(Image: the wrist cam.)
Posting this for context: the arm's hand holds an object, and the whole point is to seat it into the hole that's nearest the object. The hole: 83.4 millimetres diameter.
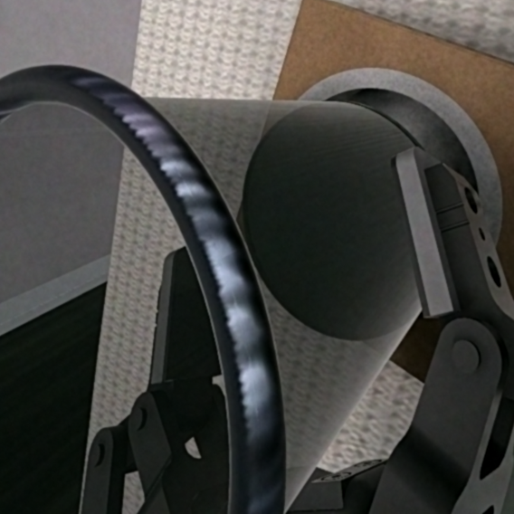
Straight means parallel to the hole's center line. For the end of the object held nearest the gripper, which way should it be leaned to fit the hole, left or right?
right
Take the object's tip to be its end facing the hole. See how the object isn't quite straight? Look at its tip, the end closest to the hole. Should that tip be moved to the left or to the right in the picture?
Left
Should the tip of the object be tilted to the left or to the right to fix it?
The tip should be tilted to the left.
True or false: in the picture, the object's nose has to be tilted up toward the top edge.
True
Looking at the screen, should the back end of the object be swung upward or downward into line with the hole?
downward
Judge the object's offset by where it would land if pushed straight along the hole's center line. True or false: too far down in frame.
True
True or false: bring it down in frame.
False
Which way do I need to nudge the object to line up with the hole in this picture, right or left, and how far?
Right, 3.7 mm
